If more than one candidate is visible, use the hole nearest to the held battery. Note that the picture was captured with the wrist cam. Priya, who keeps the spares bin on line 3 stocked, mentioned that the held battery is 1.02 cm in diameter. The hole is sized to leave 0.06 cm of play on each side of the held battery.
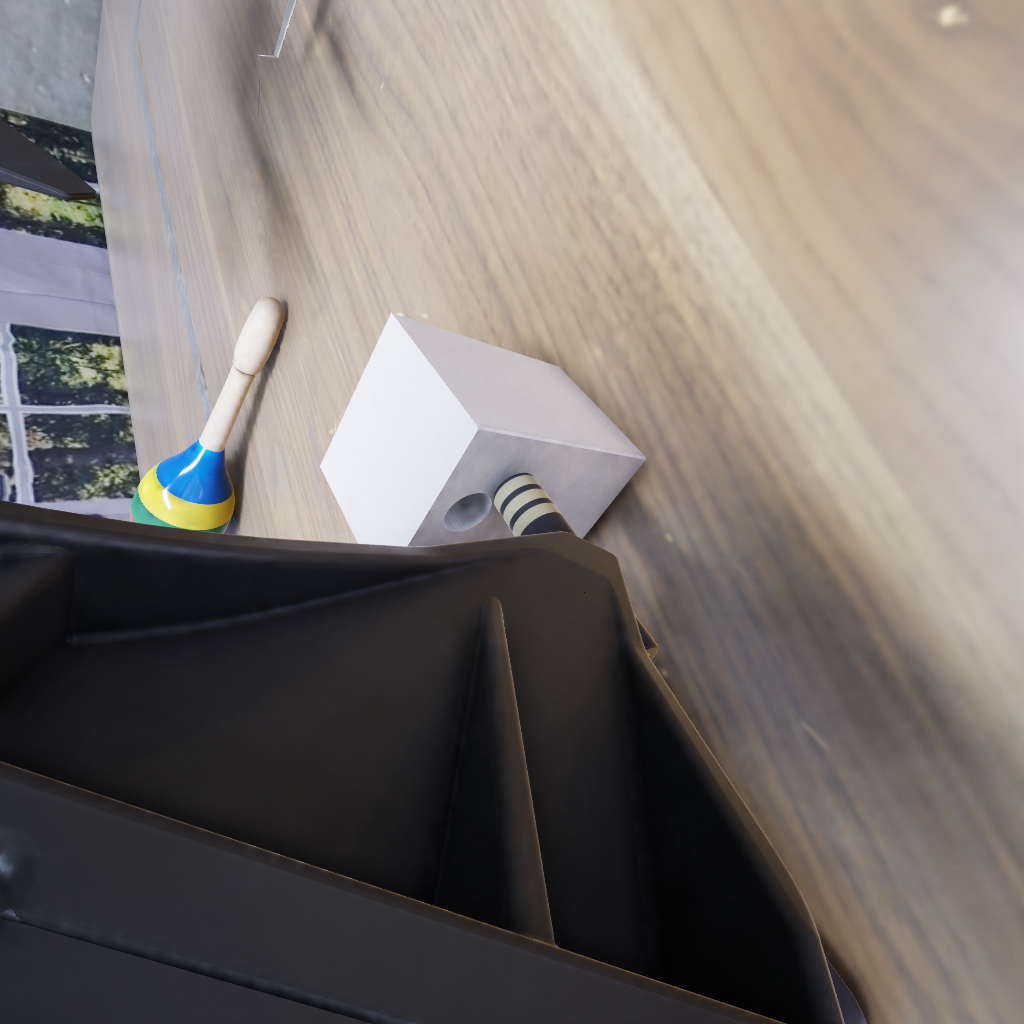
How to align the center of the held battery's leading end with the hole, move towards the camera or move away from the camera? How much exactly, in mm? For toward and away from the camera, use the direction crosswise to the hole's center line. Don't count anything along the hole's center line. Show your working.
Leading end at (511, 486), hole at (468, 512)
Gap along the axis ≈ 1.1 mm
Pushed straight in, it lands at (508, 483)
Its miss has a component of 1.1 px towards the camera
Scale that way ≈ 2.68 px/mm
Offset = 1.1 / 2.68 = 0.4 mm
So: Away, 0.4 mm
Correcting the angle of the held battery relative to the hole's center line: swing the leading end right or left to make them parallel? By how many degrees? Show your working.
Leading end at (511, 486)
10 mm back along its center line: (534, 520)
If it were straight, that would be at (535, 519)
The difference has a component of 1.4 px left
At about 4.97 px/mm, that's 1.4 / 4.97 = 0.3 mm
Its rear end leans asin(0.3 / 10) = 2° that way, so its leading end points right
So: Left, 2°
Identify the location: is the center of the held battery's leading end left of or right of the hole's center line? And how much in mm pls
Right, 10.6 mm
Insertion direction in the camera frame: [-0.49, -0.69, 0.53]
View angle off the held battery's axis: 56°
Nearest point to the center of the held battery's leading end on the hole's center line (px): (470, 516)
